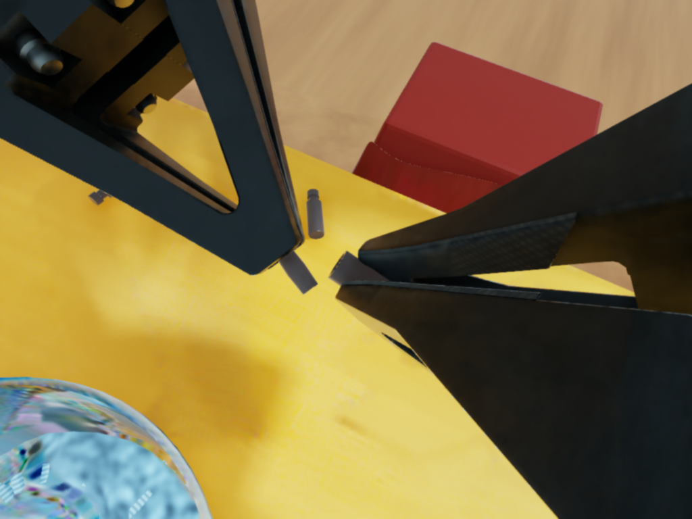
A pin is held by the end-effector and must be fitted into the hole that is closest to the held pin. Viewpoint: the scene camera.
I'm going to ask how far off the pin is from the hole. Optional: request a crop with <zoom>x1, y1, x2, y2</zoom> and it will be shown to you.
<zoom>250, 250, 380, 380</zoom>
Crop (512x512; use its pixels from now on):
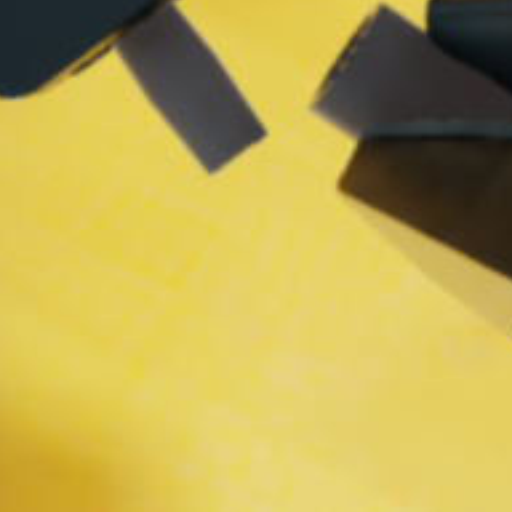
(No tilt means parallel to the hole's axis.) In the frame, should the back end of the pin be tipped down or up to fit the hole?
down
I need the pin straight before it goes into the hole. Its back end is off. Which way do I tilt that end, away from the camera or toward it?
Toward the camera.
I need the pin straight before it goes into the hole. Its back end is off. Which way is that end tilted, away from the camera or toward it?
Away from the camera.
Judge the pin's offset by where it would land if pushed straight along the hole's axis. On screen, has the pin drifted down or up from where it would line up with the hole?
Down
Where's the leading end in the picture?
(239, 155)
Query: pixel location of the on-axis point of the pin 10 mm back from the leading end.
(145, 27)
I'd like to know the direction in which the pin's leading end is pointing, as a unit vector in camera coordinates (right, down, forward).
[0.60, 0.80, -0.05]
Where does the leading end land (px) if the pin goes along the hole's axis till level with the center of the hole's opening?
(267, 173)
